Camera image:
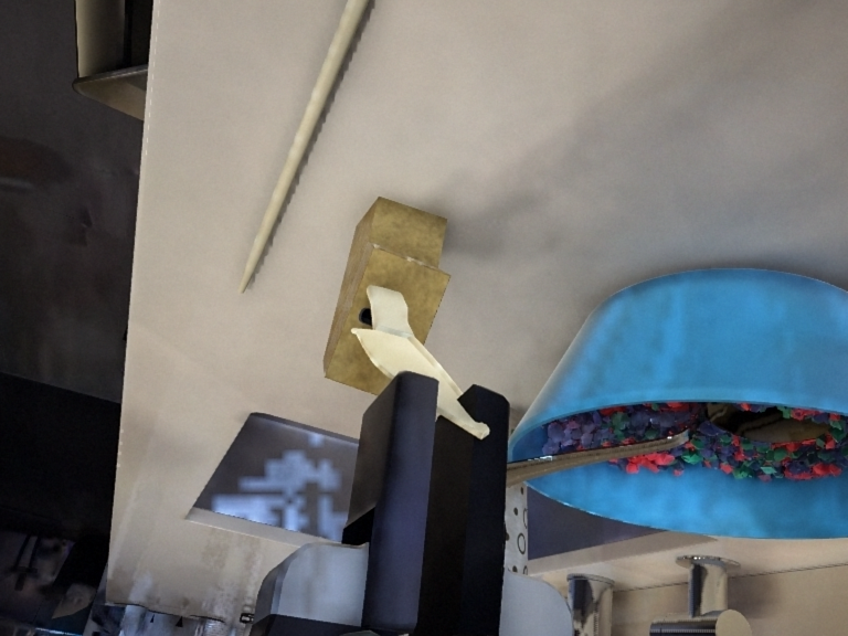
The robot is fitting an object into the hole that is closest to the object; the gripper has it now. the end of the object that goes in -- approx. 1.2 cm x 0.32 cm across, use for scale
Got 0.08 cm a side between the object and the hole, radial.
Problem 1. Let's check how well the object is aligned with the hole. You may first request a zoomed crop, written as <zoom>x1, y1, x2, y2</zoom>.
<zoom>310, 210, 460, 360</zoom>
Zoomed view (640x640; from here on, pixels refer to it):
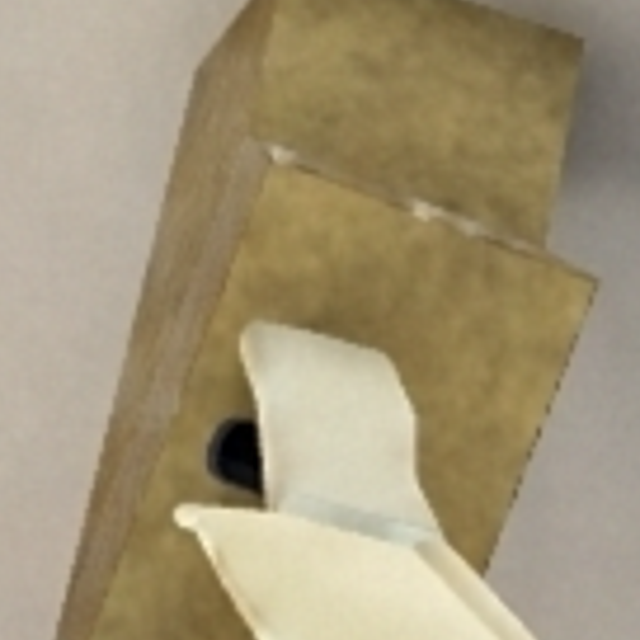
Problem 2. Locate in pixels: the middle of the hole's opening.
[301, 475]
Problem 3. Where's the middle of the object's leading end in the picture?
[313, 352]
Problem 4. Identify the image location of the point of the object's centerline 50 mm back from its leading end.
[373, 459]
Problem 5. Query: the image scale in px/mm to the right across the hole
12.8
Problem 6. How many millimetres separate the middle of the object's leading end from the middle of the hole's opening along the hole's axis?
Hard to tell when looking along the axis: roughly 0 to 13 mm. A look from the side would settle it.
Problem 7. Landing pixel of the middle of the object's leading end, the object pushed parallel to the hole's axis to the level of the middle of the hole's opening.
[311, 349]
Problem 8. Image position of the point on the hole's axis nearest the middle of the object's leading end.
[303, 479]
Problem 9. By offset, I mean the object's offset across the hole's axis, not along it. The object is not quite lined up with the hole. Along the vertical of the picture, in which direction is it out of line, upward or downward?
Upward
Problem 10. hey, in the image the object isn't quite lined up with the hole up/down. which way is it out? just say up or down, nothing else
up
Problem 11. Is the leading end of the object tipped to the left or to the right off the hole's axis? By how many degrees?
Right, 1°
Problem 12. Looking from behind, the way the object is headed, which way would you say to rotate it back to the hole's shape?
Clockwise.
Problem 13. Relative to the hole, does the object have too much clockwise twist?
No.
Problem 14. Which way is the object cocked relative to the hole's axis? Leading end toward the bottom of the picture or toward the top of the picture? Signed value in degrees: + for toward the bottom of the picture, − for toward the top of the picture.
-1
